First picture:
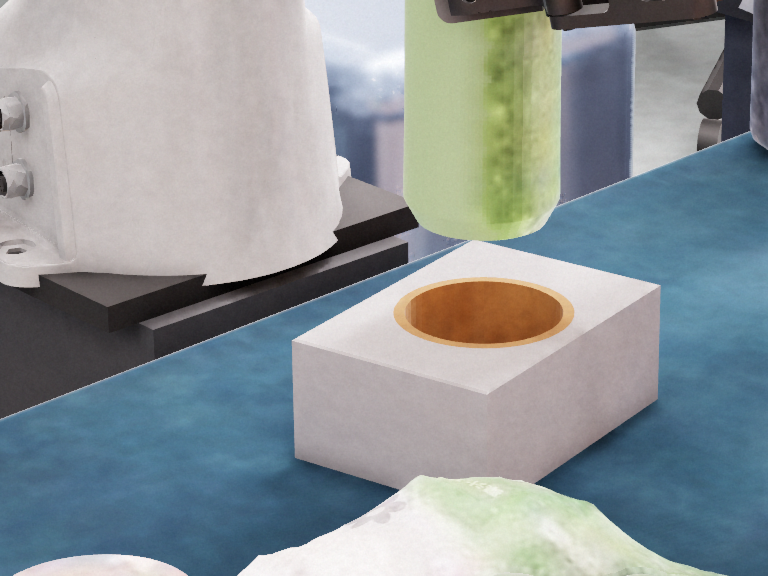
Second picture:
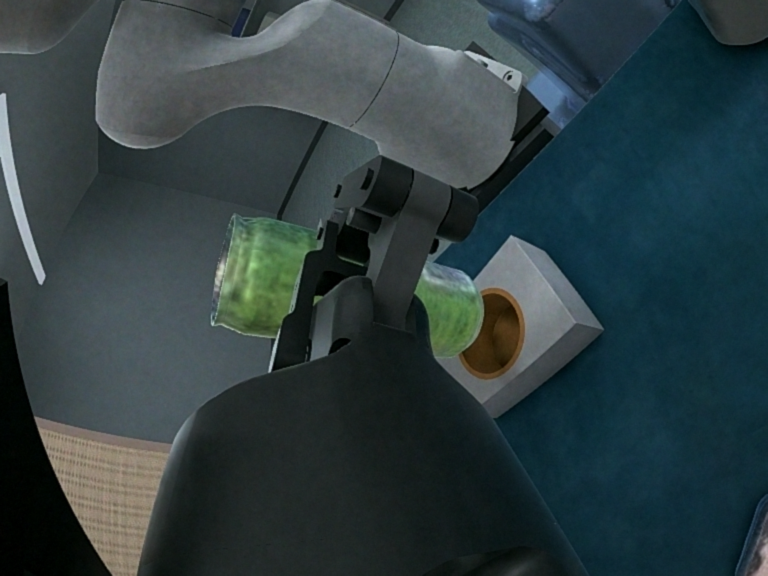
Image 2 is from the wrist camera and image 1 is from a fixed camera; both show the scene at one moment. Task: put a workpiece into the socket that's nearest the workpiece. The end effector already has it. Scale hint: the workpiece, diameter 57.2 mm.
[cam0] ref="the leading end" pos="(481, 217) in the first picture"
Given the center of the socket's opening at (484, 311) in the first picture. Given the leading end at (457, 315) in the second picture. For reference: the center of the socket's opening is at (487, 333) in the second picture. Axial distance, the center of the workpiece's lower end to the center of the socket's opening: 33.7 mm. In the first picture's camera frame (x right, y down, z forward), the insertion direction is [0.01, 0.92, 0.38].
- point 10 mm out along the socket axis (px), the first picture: (484, 286)
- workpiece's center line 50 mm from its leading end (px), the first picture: (483, 88)
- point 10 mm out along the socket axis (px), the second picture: (478, 331)
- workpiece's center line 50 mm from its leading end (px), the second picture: (394, 303)
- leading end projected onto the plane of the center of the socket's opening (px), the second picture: (490, 321)
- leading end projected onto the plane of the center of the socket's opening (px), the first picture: (481, 302)
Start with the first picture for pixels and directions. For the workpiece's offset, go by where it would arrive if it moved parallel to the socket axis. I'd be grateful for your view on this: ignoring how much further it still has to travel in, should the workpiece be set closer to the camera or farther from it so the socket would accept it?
closer
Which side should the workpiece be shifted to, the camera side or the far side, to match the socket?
The camera side, 8.5 mm.
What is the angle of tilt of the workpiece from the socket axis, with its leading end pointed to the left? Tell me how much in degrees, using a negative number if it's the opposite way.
1
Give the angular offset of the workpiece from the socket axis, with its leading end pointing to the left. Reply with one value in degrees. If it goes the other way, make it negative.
1
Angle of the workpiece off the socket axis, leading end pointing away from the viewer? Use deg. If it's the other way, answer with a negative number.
0
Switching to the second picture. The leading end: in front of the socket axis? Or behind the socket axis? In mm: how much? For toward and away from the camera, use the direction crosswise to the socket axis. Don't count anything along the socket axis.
in front, 0.4 mm
